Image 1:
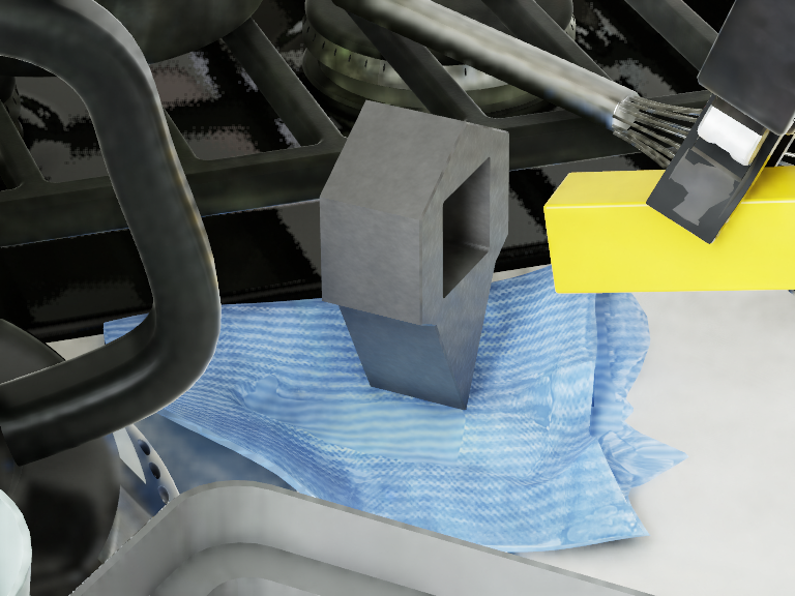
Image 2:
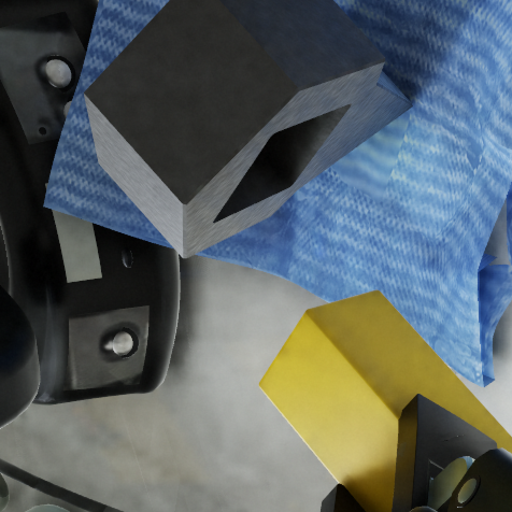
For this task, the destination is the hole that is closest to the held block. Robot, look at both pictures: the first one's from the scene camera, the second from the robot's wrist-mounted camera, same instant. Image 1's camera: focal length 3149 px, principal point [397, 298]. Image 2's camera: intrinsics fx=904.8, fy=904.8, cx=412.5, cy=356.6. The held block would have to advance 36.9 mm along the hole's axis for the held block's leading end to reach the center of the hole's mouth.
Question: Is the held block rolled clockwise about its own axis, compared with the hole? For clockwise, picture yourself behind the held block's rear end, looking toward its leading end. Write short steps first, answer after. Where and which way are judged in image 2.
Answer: Across its leading end, its midline runs from [293, 371] to [344, 296]
Matched to the hole, that would run from [297, 370] to [340, 297]
So it's rolled about 5° clockwise
So: yes

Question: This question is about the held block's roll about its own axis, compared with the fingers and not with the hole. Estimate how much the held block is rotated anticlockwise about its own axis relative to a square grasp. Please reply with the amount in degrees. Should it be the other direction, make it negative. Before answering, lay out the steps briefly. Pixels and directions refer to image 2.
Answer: Across its leading end, its midline runs from [293, 371] to [344, 296]
Square in the fingers, that would run from [288, 373] to [348, 295]
So it's rolled about 8° anticlockwise
So: 8

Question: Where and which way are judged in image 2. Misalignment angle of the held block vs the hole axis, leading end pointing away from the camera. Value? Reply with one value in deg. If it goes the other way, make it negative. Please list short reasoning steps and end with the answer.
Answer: If it were straight, the held block would be seen about 84° from end-on
It's seen about 70° from end-on
Its rear end leans 84 - 70 = 14° nearer to the camera, so its leading end points further from the camera
So: 14

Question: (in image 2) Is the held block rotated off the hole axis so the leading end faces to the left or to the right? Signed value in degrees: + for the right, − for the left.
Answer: 0

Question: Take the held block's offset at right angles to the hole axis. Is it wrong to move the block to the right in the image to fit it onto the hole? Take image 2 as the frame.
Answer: No

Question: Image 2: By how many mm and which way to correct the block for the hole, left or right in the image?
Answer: 21.4 mm right

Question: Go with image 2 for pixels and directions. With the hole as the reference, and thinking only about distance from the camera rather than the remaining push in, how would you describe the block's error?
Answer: Closer to the camera than the target

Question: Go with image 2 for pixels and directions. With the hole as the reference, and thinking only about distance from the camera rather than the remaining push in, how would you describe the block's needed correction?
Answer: Further from the camera

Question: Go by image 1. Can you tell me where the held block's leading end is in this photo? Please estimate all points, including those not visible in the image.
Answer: [561, 232]

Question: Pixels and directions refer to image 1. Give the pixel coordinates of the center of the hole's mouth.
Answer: [466, 227]

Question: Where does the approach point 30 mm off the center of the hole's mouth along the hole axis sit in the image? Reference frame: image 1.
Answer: [560, 249]

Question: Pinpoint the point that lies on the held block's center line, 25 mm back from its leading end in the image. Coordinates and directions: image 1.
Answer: [646, 230]

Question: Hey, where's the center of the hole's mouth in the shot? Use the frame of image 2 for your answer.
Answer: [282, 162]

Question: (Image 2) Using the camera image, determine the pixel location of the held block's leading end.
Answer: [317, 335]

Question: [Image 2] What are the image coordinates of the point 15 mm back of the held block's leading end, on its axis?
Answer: [357, 381]

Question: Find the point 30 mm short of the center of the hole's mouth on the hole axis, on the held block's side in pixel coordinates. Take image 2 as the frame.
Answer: [365, 255]

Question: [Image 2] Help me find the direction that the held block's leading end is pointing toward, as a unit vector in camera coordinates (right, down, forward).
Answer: [-0.64, -0.72, 0.26]

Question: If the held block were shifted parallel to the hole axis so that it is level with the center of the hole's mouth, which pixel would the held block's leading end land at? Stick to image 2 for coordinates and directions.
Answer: [215, 221]

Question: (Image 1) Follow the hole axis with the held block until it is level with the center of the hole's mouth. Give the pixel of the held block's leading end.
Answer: [443, 205]
